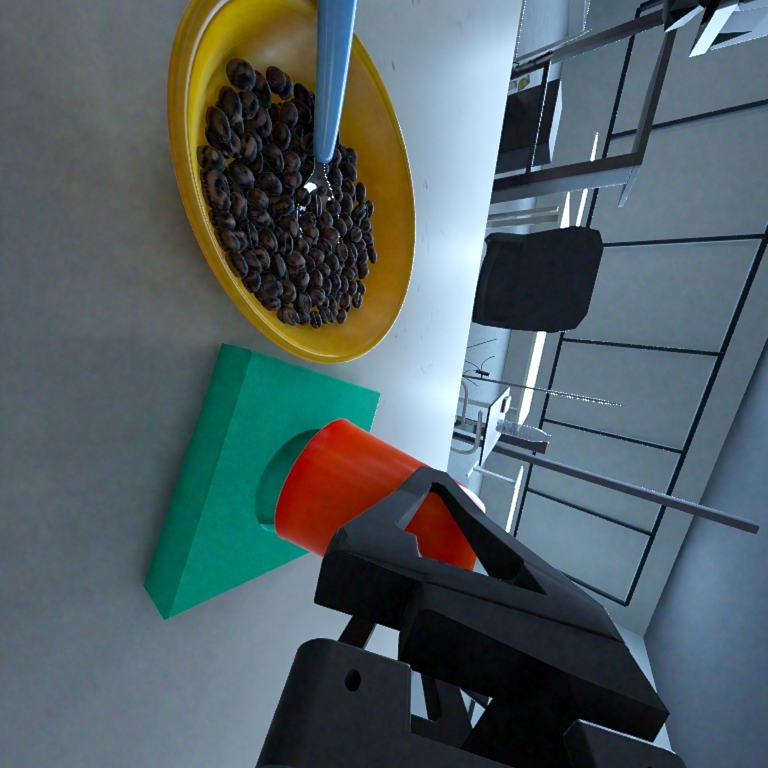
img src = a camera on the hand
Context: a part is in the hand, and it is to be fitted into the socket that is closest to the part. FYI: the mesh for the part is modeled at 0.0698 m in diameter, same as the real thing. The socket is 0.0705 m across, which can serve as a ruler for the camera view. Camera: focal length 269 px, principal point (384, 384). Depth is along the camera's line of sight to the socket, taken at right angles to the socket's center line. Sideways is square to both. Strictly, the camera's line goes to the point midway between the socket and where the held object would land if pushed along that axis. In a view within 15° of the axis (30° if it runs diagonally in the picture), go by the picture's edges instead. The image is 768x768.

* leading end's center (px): (319, 475)
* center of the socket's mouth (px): (303, 479)
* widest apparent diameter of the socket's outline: 115 px
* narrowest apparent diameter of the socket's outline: 67 px
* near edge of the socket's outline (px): (269, 461)
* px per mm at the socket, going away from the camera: 0.9
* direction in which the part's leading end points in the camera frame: [-0.89, -0.33, 0.30]
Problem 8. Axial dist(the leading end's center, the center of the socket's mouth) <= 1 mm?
no
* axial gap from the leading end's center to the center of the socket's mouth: 0.0269 m
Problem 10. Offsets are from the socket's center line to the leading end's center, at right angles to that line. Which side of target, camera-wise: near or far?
Near.
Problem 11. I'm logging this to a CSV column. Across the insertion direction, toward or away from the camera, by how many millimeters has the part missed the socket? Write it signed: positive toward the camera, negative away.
22.5
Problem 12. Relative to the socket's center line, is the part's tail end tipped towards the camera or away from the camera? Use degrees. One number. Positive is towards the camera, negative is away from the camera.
-15.3
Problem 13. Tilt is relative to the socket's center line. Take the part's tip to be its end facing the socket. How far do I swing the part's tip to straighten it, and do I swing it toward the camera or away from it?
15.3°, away from the camera
